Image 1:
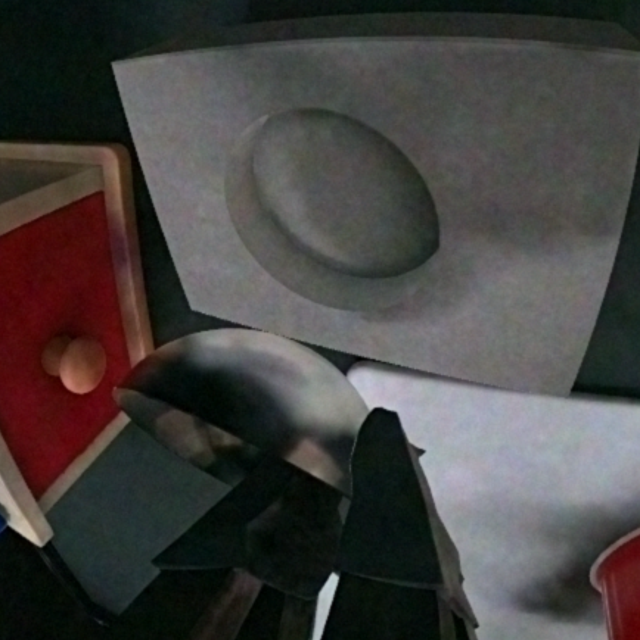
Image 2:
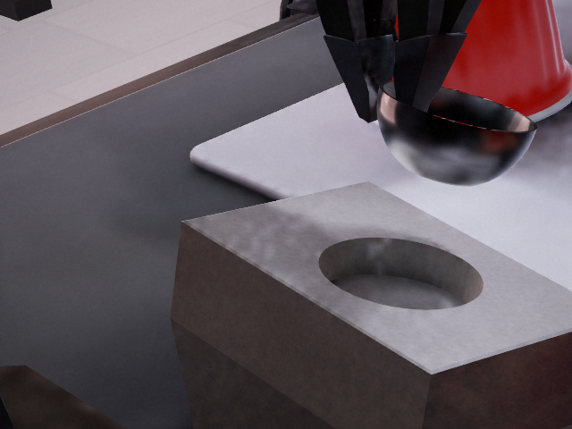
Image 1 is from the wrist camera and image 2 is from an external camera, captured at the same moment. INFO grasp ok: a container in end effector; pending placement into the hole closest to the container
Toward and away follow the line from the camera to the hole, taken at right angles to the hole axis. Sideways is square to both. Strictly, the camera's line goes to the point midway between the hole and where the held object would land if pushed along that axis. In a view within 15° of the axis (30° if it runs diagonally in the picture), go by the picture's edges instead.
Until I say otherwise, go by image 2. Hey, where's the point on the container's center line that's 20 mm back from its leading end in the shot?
(456, 113)
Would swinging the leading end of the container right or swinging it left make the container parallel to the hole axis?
Right
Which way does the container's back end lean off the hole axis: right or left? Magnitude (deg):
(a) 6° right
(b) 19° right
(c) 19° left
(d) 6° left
a
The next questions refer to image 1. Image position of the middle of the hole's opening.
(322, 220)
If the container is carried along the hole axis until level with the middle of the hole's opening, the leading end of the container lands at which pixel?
(348, 278)
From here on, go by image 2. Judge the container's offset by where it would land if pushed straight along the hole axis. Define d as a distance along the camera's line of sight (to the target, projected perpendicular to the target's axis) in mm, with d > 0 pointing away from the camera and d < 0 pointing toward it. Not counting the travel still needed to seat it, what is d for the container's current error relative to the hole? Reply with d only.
14.6
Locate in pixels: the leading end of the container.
(439, 173)
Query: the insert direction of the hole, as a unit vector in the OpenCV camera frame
[-0.13, 0.91, 0.39]
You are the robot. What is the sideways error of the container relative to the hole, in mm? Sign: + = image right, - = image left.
+6.8 mm
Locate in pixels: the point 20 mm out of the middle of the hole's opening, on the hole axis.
(410, 214)
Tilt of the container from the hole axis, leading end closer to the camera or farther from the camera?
Closer
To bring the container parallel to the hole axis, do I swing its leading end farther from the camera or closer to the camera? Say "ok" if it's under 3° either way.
Farther
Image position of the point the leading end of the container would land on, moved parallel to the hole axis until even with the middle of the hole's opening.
(425, 257)
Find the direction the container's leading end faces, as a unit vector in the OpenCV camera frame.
[-0.24, 0.93, 0.26]
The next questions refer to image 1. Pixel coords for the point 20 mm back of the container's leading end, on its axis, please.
(243, 458)
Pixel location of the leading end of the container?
(289, 369)
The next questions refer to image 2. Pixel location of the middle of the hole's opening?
(401, 272)
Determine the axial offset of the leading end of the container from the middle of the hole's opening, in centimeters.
2.95 cm
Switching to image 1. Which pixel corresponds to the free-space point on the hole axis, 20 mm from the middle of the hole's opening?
(278, 274)
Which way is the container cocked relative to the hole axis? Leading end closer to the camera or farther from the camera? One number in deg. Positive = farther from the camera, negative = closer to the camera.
-8
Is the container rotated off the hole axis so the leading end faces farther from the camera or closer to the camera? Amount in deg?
Closer, 8°
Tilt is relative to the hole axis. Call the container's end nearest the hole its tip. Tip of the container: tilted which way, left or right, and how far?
6° to the left
